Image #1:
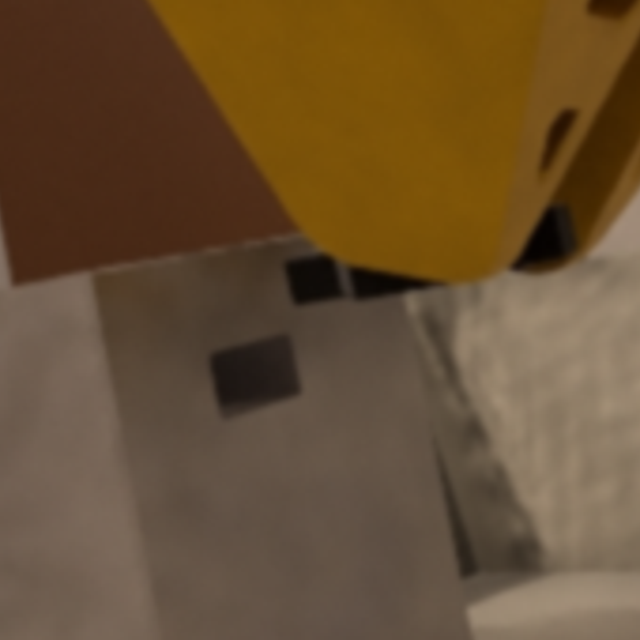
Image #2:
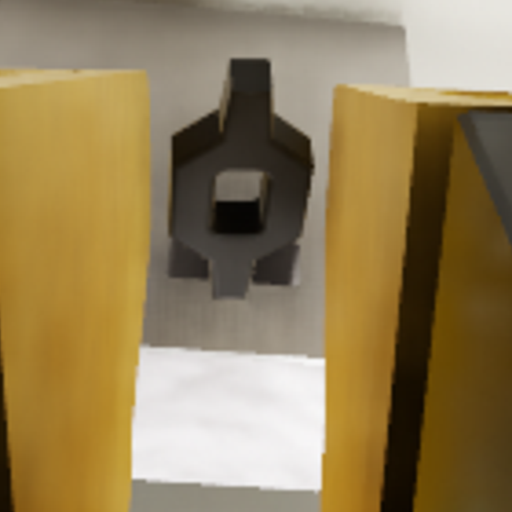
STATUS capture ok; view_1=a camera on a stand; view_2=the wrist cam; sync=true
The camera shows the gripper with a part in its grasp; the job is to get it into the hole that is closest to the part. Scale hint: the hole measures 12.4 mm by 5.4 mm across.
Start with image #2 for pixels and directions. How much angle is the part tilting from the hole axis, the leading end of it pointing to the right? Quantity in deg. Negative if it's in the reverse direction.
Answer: +1
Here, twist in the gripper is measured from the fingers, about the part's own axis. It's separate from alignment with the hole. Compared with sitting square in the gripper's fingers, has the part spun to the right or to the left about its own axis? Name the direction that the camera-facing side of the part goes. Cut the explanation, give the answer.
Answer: Right
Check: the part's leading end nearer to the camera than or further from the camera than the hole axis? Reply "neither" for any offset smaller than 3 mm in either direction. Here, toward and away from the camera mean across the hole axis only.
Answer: Nearer
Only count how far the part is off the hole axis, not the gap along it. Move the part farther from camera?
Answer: Yes
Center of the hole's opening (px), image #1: [256, 374]
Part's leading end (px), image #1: [297, 279]
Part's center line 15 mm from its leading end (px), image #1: [460, 249]
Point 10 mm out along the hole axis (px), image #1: [360, 358]
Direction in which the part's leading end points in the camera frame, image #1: [-0.87, 0.19, 0.46]
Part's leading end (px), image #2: [227, 282]
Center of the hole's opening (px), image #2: [234, 259]
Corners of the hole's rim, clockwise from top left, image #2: [169, 232], [299, 242], [300, 287], [166, 277]
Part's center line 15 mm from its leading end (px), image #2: [241, 160]
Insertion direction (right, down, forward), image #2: [-0.10, 0.71, 0.70]
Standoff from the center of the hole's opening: 5.1 mm
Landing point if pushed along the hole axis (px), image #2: [222, 319]
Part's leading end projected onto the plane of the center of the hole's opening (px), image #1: [245, 289]
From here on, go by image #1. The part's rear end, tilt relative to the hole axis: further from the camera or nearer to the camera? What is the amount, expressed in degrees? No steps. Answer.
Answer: Further, 1°
